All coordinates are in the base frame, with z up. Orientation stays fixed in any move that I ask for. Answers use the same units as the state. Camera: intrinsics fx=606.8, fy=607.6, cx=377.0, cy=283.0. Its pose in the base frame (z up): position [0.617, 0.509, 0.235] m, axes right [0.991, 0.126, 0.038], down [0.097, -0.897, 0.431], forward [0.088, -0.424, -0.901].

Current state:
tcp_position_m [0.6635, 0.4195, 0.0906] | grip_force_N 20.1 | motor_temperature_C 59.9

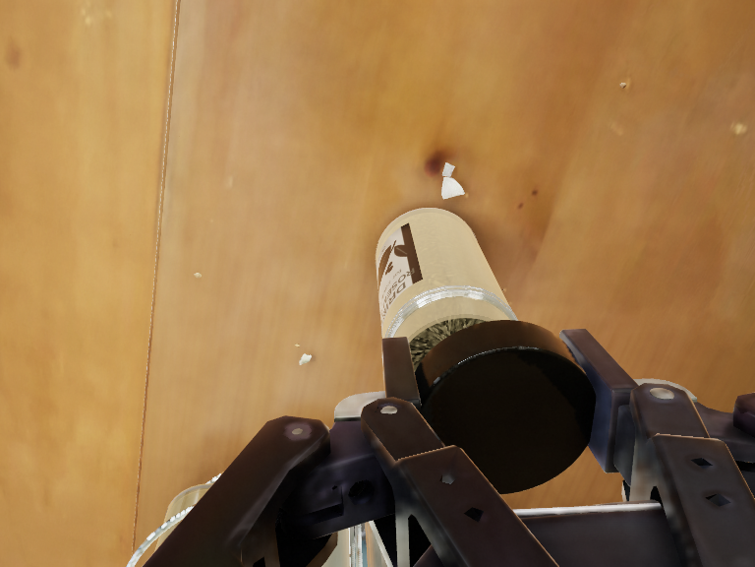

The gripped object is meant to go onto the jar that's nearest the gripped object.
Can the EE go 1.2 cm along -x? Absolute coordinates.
[0.6515, 0.4195, 0.0906]
